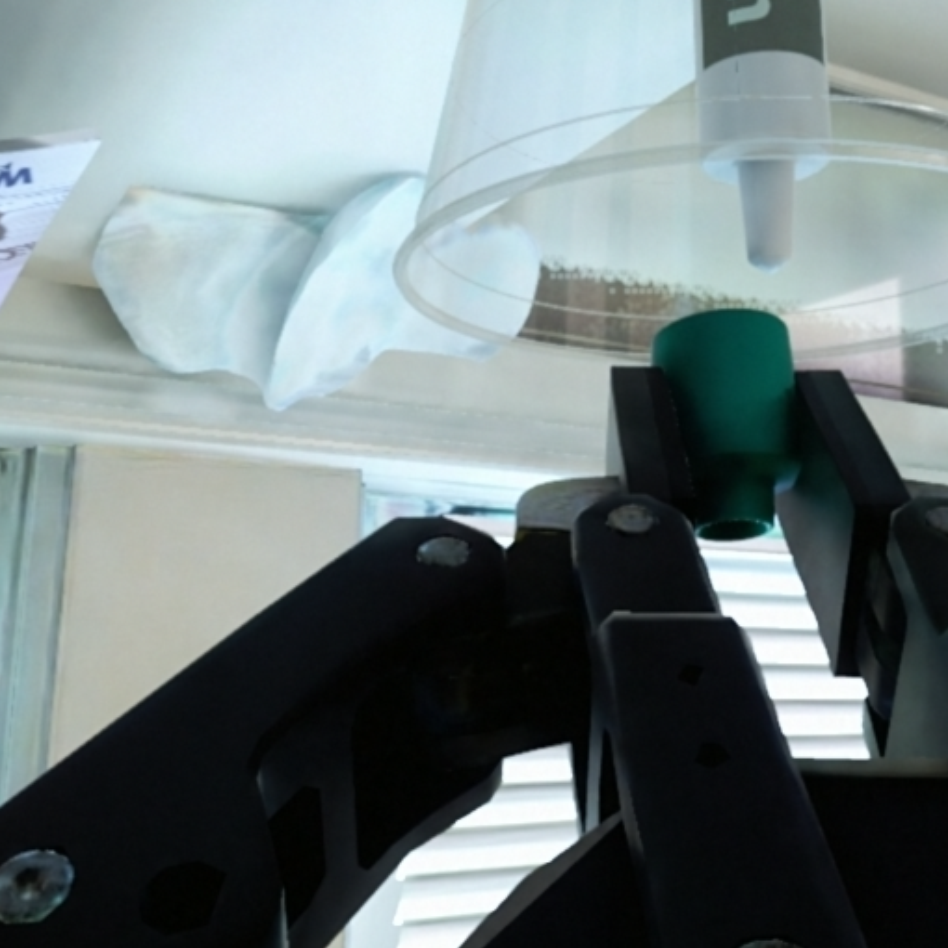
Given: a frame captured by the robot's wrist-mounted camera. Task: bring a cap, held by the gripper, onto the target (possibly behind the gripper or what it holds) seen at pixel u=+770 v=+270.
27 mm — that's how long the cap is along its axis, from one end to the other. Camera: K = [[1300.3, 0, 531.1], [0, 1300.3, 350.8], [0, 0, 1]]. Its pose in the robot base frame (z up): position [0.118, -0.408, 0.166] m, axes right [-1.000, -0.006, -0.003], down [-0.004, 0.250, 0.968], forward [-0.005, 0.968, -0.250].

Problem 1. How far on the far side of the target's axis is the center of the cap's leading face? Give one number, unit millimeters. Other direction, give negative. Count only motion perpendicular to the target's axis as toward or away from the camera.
1.1
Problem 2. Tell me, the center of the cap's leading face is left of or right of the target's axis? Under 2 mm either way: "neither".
left
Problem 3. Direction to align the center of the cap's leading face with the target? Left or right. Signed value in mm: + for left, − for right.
-7.1
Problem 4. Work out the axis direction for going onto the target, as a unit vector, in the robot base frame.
[0.00, 0.00, -1.00]
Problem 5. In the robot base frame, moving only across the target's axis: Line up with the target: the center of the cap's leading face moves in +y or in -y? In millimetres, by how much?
2.3 mm -y
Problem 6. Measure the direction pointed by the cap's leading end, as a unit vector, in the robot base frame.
[0.00, 0.21, -0.98]
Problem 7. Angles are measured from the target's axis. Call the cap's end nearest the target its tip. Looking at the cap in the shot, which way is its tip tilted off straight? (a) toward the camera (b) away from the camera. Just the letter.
b
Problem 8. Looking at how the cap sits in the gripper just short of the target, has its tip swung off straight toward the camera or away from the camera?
Its tip has swung 12° away from the camera.
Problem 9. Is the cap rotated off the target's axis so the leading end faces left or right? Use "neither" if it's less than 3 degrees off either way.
neither
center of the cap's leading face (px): (718, 335)
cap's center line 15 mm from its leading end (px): (725, 439)
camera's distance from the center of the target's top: 17.6 cm
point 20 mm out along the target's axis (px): (777, 417)
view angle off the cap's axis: 63 degrees
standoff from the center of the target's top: 8.4 mm
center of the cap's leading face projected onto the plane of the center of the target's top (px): (716, 275)
